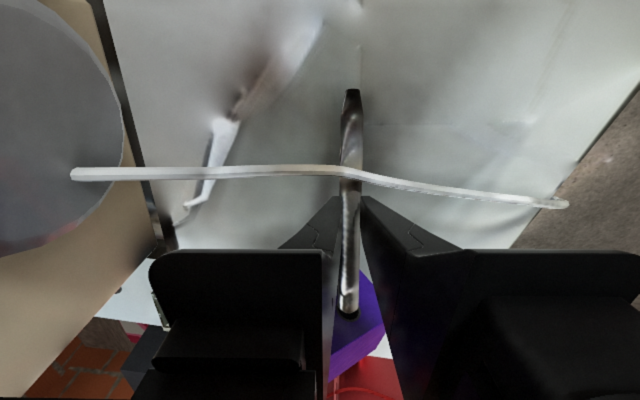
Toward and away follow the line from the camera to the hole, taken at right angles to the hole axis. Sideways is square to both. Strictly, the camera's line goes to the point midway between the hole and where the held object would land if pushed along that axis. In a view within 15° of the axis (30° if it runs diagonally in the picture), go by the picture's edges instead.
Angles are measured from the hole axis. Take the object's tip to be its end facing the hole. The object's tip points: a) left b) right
b
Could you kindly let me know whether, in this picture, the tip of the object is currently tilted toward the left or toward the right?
The tip is tilted toward the right.
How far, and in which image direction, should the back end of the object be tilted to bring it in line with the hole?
19° to the right
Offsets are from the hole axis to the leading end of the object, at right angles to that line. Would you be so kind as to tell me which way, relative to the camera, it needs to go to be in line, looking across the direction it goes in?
Away from the camera
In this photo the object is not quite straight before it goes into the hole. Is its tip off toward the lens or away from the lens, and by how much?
Toward the lens, 19°
